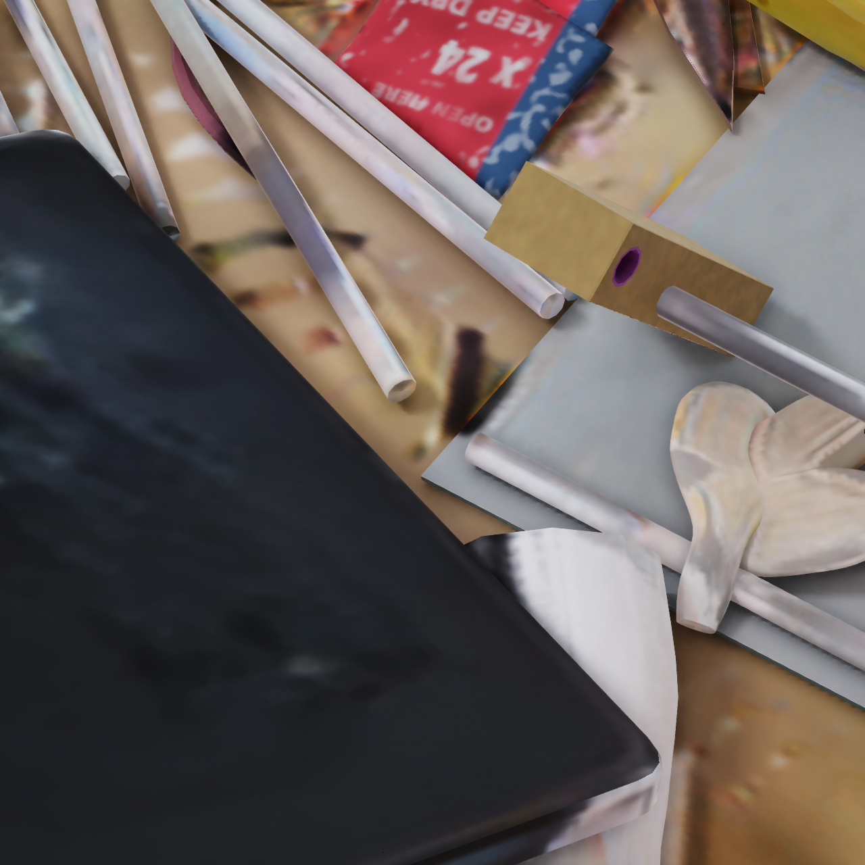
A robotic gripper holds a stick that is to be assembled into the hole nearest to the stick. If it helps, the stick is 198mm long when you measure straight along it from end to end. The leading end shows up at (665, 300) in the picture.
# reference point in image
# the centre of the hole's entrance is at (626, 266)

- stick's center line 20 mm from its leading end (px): (743, 340)
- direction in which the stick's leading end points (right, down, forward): [-0.75, -0.43, 0.50]
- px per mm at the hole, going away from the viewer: 2.1
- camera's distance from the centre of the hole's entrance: 58.0 cm
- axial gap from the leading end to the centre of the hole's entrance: 11.0 mm
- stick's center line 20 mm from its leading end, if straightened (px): (742, 346)
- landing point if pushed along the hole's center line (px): (624, 276)

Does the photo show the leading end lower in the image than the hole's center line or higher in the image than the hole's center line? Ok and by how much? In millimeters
lower, 1.9 mm

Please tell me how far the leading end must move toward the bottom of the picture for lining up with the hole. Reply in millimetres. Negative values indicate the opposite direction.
-1.9

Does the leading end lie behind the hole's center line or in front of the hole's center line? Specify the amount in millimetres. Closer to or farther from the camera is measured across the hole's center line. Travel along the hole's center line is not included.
behind, 1.3 mm

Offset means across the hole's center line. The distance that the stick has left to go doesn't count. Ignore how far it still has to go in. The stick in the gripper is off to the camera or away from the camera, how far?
Away from the camera, 1.3 mm.

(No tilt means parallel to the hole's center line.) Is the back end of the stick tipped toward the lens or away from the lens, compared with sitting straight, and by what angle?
Toward the lens, 2.7°

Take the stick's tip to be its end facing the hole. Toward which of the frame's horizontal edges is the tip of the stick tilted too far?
Toward the bottom edge

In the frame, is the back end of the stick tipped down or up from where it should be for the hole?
up
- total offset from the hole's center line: 2.3 mm
